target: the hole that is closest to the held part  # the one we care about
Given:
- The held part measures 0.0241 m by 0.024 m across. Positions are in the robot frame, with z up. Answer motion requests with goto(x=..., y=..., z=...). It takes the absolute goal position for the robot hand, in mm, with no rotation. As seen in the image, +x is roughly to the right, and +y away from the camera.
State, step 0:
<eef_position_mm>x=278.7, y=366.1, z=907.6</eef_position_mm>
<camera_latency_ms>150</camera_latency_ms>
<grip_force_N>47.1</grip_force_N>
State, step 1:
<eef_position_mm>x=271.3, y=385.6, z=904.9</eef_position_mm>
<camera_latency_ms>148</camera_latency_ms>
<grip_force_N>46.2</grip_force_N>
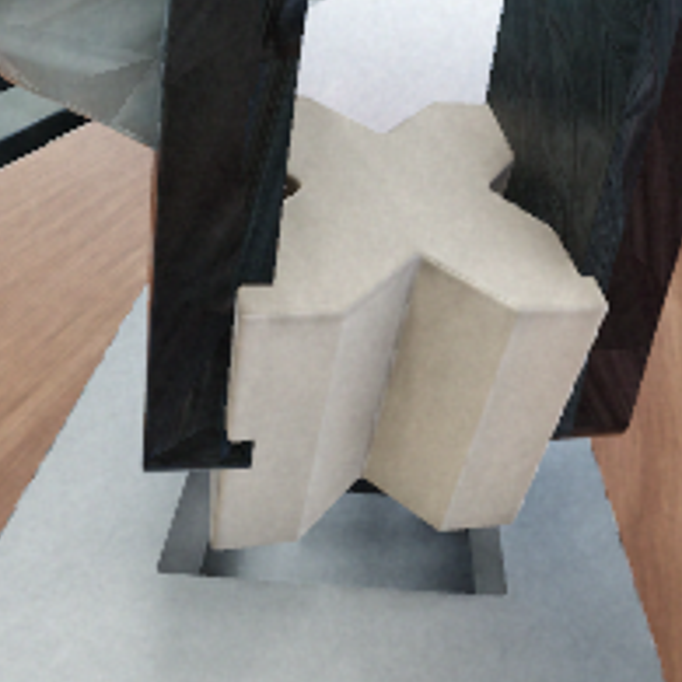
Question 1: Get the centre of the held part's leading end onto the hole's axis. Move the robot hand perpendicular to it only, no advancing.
goto(x=271.2, y=385.2, z=904.9)

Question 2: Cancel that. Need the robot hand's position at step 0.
x=278.7, y=366.1, z=907.6
